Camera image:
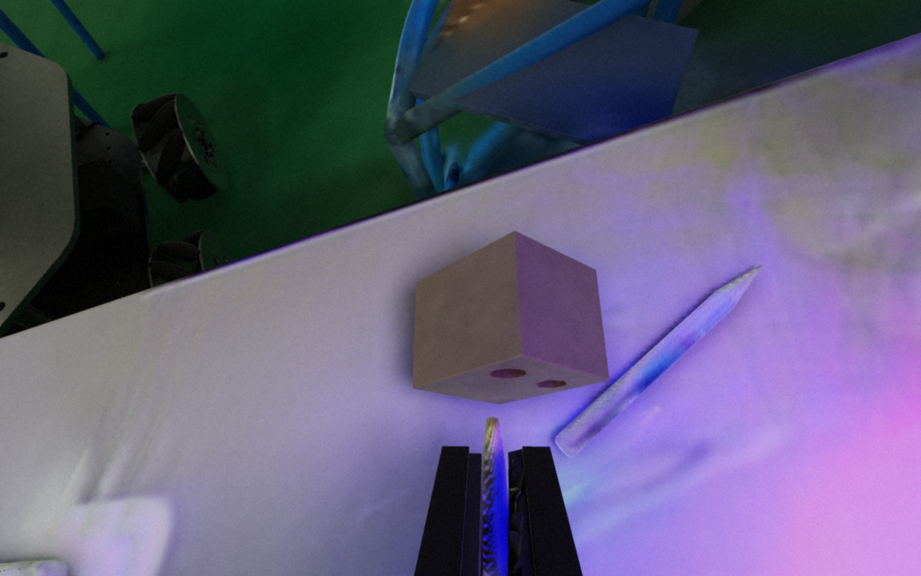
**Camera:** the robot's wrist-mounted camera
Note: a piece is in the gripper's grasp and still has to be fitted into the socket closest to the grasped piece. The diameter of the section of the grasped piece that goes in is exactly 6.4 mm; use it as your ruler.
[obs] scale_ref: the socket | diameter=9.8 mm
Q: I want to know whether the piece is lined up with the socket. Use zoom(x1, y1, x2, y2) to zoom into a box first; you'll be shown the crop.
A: zoom(380, 340, 600, 560)
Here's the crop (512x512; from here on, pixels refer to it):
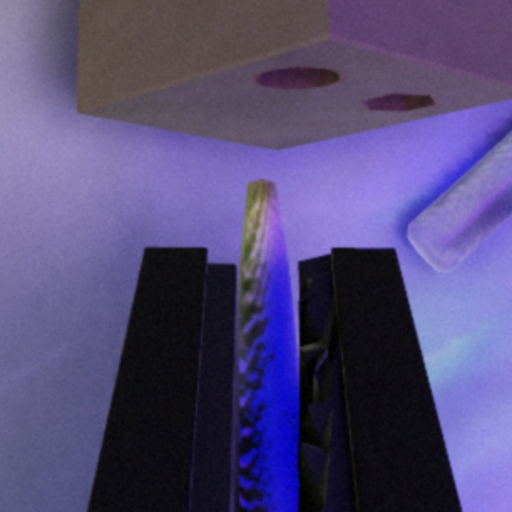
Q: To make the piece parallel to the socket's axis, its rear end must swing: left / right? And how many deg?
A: 0°
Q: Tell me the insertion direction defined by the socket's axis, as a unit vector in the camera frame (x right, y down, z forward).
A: [-0.01, -0.91, 0.41]
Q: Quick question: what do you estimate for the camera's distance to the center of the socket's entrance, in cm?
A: 14.5 cm
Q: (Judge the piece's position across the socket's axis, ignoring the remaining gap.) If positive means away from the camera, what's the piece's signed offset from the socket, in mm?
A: +1.6 mm
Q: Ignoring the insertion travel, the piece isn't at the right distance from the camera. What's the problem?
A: It's too far from the camera.
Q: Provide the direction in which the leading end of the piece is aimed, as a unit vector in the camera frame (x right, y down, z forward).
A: [-0.01, -0.93, 0.38]
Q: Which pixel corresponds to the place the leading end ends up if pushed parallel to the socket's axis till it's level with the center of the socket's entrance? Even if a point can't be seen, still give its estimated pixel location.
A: (258, 83)
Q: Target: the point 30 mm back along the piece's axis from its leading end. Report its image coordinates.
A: (269, 469)
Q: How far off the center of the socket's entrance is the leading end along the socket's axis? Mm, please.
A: 11.2 mm
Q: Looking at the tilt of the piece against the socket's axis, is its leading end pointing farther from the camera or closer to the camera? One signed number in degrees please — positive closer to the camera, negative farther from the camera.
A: 2
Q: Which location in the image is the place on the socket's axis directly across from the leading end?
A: (301, 175)
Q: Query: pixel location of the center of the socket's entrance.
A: (297, 78)
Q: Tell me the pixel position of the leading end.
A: (261, 178)
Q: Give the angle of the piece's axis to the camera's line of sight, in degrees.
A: 82°
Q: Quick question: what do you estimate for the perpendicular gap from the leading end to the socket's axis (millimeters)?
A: 4.9 mm
